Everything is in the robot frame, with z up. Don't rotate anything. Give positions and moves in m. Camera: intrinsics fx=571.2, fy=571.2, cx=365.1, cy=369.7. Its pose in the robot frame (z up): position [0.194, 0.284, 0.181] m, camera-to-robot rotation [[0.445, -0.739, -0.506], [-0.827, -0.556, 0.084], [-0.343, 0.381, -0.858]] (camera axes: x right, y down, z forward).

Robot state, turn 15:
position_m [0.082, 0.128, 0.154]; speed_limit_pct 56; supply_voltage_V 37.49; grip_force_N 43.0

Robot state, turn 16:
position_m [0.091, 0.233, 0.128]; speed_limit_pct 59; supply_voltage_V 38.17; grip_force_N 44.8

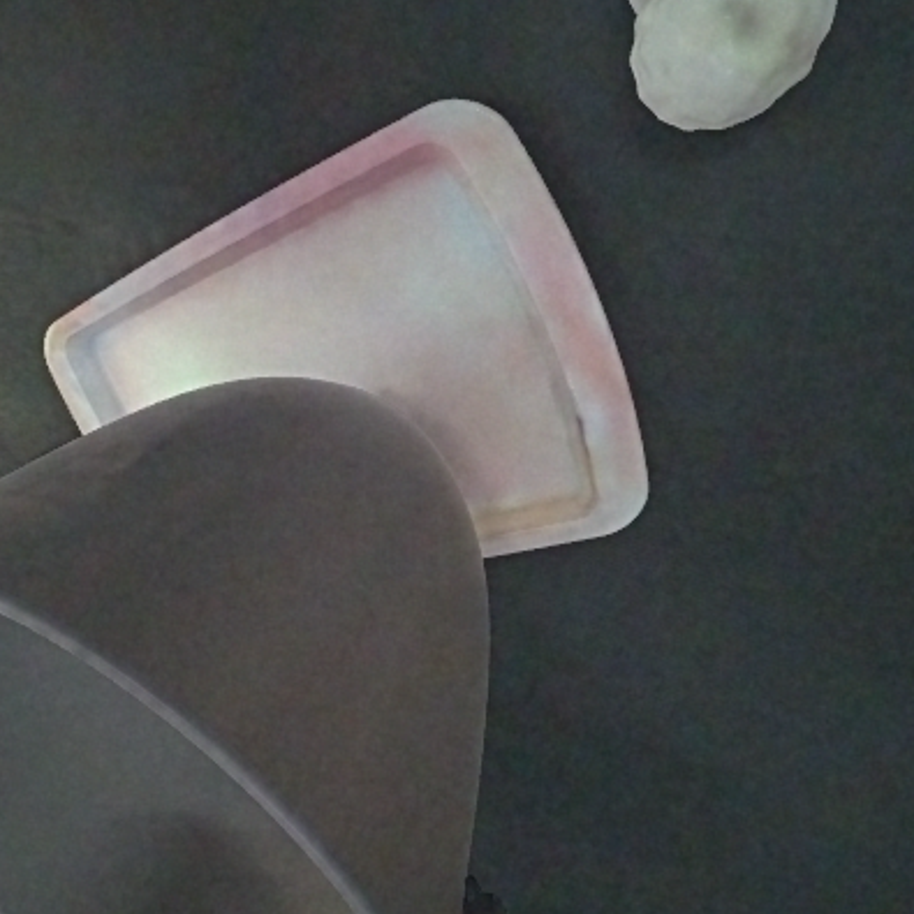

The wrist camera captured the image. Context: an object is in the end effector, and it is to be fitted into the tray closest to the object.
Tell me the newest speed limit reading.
59%
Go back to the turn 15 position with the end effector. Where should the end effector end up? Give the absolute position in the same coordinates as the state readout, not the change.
[0.082, 0.128, 0.154]
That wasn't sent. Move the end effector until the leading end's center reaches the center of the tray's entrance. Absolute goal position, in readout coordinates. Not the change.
[0.083, 0.262, 0.101]
